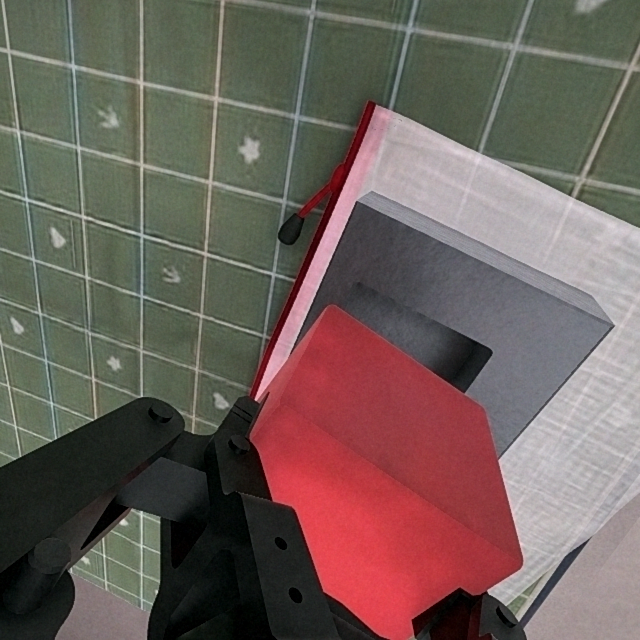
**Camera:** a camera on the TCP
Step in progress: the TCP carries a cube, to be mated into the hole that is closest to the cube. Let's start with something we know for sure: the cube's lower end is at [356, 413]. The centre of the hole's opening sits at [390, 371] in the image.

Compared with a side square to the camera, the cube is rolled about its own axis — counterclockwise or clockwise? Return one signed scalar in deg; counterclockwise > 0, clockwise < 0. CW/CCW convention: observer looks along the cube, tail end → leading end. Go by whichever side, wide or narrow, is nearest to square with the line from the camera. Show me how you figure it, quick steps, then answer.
Across its leading end, its midline runs from [283, 364] to [427, 460]
Square to the camera, that would run from [272, 393] to [444, 433]
So it's rolled about 25° clockwise
Answer: -25

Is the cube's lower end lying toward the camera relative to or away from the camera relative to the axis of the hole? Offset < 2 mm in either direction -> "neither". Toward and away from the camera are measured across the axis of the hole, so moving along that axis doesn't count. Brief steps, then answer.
Leading end at [356, 413], hole at [390, 371]
Gap along the axis ≈ 61.5 mm
Pushed straight in, it lands at [381, 346]
Its miss has a component of 20.0 px toward the camera
Scale that way ≈ 1.61 px/mm
Offset = 20.0 / 1.61 = 12.4 mm
Answer: Toward

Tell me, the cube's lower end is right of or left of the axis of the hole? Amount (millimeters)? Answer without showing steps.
Left, 8.4 mm

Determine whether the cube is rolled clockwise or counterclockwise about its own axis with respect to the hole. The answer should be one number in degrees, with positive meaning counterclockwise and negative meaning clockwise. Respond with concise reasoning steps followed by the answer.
Across its leading end, its midline runs from [283, 364] to [427, 460]
Matched to the hole, that would run from [277, 375] to [436, 450]
So it's rolled about 11° clockwise
Answer: -11

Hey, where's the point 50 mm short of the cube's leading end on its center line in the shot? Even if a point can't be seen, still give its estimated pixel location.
[336, 510]

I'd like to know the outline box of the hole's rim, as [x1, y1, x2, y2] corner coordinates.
[302, 279, 495, 451]

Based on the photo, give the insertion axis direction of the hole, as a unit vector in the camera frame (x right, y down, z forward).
[0.29, -0.39, 0.87]
